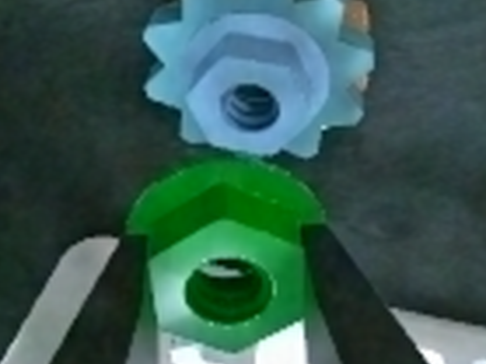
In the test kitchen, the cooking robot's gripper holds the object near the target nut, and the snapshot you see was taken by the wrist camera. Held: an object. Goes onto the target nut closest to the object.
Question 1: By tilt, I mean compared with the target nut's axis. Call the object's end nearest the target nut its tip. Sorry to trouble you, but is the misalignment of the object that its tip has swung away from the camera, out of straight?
Yes

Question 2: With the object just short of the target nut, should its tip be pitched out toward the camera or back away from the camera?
Out toward the camera

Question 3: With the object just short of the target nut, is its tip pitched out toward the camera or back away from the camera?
Back away from the camera

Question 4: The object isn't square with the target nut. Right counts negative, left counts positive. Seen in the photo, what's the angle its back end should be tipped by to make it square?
8°

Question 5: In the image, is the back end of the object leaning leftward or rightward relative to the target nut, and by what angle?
Rightward, 8°

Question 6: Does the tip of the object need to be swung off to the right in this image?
Yes.
